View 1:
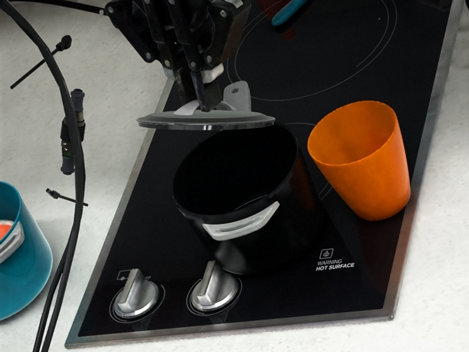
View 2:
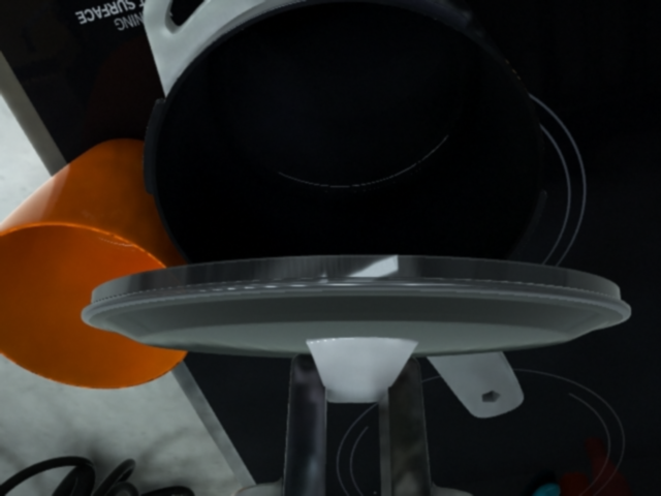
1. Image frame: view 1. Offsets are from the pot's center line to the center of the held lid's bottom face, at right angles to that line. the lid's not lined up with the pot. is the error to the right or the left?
to the left
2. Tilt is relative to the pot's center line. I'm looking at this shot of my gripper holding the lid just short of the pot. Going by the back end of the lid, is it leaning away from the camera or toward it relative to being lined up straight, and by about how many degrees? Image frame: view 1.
Away from the camera, 30°
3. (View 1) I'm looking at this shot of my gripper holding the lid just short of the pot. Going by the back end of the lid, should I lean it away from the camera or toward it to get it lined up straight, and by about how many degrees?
Toward the camera, 30°
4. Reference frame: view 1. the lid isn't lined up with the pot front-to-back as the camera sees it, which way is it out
forward, toward the camera
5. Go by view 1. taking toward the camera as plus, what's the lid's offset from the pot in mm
+4 mm
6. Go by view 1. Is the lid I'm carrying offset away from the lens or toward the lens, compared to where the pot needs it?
It's offset toward the lens.
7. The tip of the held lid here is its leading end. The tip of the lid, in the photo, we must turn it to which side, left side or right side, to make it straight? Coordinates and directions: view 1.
right
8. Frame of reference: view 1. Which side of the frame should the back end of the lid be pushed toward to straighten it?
Left
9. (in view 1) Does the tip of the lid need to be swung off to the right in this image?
Yes.
